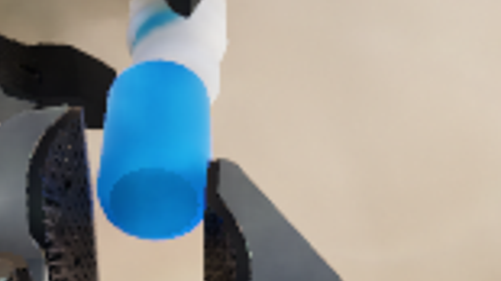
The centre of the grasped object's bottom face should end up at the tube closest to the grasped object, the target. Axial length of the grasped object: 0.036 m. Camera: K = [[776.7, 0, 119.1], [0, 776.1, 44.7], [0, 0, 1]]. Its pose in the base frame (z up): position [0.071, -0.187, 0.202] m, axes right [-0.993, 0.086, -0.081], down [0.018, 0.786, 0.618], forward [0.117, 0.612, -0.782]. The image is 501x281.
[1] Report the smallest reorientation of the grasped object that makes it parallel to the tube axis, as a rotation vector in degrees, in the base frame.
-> [-8, 1, 0]
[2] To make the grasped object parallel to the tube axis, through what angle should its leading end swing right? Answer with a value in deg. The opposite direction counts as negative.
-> 0
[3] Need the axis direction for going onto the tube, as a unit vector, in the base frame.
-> [0.00, 0.00, -1.00]
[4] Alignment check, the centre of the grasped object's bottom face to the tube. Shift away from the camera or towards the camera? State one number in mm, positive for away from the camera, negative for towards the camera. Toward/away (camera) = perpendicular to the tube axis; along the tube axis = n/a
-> -3
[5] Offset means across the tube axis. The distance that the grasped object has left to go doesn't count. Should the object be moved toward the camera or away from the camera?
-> toward the camera
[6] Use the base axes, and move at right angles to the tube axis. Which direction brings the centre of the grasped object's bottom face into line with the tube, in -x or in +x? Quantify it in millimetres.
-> 4 mm -x
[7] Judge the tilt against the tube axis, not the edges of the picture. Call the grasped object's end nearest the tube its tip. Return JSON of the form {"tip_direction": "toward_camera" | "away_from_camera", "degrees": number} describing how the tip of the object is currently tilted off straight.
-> {"tip_direction": "away_from_camera", "degrees": 8}
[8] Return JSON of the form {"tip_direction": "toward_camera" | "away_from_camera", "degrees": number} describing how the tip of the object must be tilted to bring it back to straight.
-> {"tip_direction": "toward_camera", "degrees": 8}
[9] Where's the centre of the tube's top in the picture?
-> (174, 87)
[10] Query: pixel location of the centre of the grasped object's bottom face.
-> (158, 102)
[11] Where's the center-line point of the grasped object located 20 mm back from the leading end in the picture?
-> (156, 153)
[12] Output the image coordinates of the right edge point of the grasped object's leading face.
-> (210, 105)
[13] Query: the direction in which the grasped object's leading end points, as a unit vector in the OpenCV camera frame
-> [0.07, -0.50, 0.86]
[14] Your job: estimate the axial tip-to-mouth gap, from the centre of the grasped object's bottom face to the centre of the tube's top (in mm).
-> 3
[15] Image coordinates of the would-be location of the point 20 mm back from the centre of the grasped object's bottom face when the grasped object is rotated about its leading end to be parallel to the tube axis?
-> (155, 163)
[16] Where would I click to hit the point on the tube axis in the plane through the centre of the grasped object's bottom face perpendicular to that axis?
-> (174, 94)
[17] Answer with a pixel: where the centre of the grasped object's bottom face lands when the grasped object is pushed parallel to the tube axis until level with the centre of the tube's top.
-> (159, 94)
